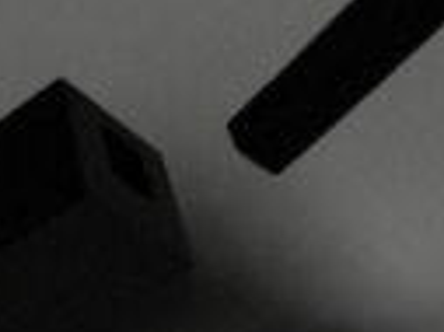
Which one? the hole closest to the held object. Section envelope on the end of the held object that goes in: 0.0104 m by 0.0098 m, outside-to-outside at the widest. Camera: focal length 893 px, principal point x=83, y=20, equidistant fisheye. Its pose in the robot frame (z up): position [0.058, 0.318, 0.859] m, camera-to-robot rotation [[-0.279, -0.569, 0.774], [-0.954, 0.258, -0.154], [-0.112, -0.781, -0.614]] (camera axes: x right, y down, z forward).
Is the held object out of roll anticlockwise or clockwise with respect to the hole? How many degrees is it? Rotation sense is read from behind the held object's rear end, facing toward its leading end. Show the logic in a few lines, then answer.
Across its leading end, its midline runs from x=228, y=137 to x=270, y=169
Matched to the hole, that would run from x=230, y=141 to x=267, y=164
So it's rolled about 13° clockwise
So: Clockwise, 13°
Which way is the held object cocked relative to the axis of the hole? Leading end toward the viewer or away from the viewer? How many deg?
0°
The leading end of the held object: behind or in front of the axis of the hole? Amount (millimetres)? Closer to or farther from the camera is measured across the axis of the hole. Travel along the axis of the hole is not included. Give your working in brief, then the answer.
Leading end at x=249, y=153, hole at x=127, y=163
Gap along the axis ≈ 16.8 mm
Pushed straight in, it lands at x=164, y=207
Its miss has a component of 6.8 px away from the viewer
Scale that way ≈ 2.17 px/mm
Offset = 6.8 / 2.17 = 3.1 mm
So: Behind, 3.1 mm
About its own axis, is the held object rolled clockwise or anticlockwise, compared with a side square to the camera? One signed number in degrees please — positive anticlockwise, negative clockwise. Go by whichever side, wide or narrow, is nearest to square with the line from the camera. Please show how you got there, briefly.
Across its leading end, its midline runs from x=228, y=137 to x=270, y=169
Square to the camera, that would run from x=227, y=129 to x=271, y=176
So it's rolled about 35° anticlockwise
So: 35
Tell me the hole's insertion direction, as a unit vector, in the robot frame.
[0.13, 0.83, -0.54]
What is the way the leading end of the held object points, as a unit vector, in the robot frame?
[0.00, 0.77, -0.64]
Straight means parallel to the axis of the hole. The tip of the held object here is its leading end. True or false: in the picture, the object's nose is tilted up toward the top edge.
False
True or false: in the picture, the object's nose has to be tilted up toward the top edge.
True
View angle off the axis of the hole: 69°
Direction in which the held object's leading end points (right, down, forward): [-0.66, 0.70, 0.27]
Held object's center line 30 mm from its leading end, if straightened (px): x=409, y=46
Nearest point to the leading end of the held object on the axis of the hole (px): x=212, y=106
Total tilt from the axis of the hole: 10°
